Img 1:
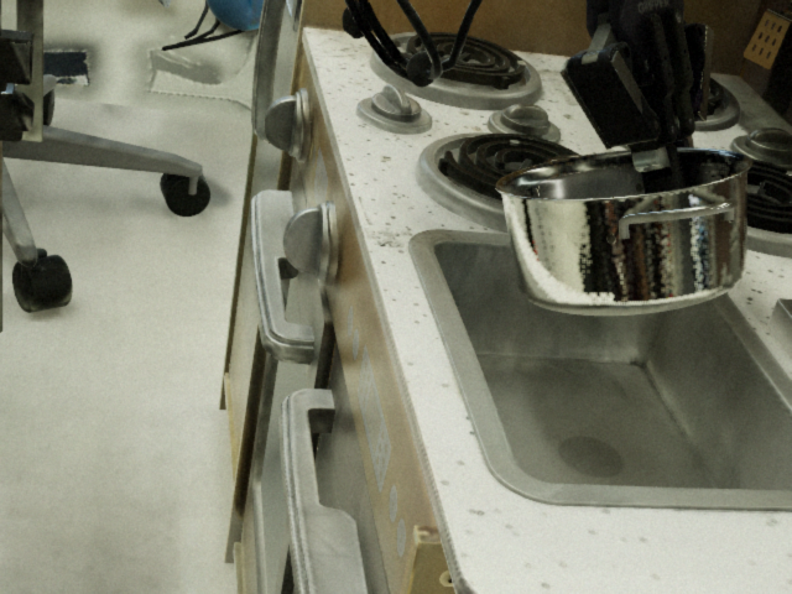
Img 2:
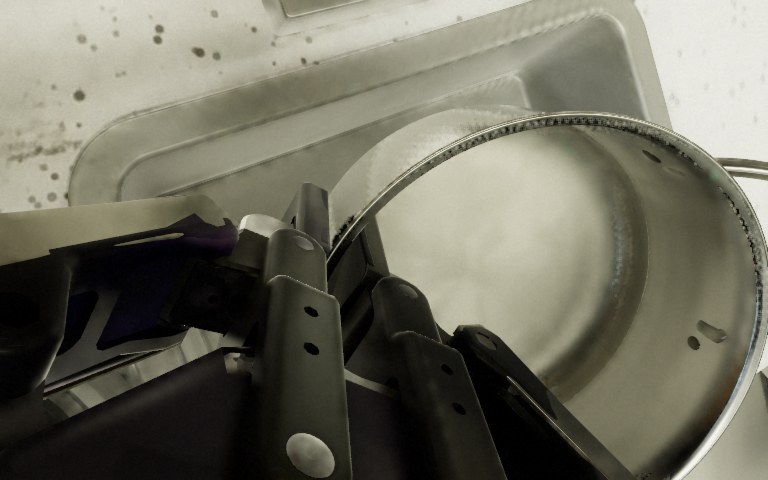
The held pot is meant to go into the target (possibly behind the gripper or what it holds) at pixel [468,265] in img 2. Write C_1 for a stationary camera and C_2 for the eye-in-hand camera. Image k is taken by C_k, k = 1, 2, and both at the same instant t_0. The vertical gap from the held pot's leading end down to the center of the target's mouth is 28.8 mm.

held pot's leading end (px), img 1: (631, 289)
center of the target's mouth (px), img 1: (616, 351)
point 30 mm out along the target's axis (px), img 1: (630, 302)
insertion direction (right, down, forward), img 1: [-0.16, 0.86, 0.48]
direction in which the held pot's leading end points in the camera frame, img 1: [0.12, 0.96, 0.25]
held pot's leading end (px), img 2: (467, 272)
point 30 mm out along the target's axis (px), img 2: (511, 270)
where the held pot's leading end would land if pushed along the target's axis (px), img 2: (430, 267)
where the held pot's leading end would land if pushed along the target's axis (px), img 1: (617, 335)
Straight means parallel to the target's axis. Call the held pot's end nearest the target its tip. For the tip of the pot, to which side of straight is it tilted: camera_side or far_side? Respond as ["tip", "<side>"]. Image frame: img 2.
["tip", "far_side"]
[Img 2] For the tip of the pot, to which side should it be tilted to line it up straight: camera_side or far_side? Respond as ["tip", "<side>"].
["tip", "camera_side"]
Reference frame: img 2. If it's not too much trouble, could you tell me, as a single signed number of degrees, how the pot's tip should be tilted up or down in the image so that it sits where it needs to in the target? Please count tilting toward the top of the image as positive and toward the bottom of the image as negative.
-20°
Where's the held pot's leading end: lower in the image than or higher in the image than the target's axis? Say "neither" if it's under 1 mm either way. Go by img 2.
lower
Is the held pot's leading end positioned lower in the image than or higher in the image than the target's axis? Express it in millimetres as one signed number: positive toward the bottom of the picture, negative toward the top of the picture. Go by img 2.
3
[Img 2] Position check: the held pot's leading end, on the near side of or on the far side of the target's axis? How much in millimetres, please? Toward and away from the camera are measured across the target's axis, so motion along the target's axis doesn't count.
near side, 17 mm
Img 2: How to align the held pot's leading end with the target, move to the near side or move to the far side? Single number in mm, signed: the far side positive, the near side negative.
17
